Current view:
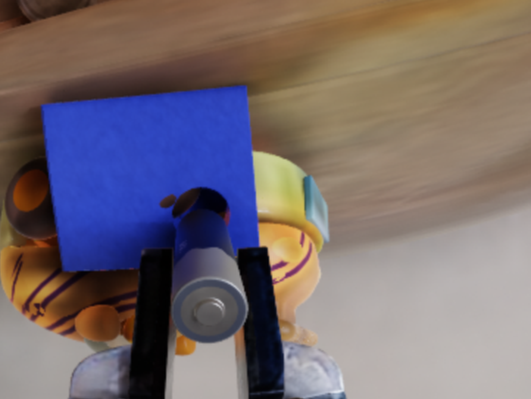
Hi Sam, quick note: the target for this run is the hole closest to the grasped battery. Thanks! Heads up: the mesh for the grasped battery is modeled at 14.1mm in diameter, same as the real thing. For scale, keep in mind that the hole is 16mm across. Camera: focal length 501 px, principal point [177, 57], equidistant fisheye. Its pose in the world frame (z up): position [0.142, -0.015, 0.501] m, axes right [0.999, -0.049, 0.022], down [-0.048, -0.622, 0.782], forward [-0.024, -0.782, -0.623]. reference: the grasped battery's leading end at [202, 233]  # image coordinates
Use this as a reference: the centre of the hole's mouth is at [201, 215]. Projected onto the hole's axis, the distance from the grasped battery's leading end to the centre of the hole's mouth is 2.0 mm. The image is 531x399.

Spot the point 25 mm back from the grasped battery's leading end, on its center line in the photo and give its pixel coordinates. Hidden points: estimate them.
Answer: [204, 265]
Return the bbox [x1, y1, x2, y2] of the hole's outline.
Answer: [171, 187, 230, 242]
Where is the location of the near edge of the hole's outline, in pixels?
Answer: [199, 187]
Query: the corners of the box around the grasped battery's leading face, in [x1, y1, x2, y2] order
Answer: [176, 208, 227, 257]
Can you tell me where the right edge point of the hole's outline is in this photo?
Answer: [230, 212]
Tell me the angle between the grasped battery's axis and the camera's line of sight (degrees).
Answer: 17.4
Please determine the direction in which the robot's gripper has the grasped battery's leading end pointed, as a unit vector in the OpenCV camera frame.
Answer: [0.02, 0.05, 1.00]
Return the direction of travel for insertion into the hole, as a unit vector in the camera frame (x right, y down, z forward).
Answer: [0.03, 0.03, 1.00]
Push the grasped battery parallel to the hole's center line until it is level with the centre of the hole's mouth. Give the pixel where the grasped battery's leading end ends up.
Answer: [201, 230]
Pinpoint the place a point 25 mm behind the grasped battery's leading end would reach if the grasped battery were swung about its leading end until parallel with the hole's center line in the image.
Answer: [204, 267]
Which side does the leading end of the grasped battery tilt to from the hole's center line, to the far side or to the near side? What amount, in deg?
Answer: 0.9° to the far side
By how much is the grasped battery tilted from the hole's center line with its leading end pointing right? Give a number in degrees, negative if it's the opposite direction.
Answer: -0.4
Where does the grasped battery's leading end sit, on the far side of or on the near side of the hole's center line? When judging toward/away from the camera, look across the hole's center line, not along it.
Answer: Far side
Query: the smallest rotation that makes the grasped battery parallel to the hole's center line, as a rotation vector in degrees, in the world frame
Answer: [1, 0, 0]
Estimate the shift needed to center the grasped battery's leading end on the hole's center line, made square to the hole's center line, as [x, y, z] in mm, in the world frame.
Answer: [0.0, 2.8, -3.7]
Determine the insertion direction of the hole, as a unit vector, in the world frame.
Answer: [0.00, -0.80, -0.60]
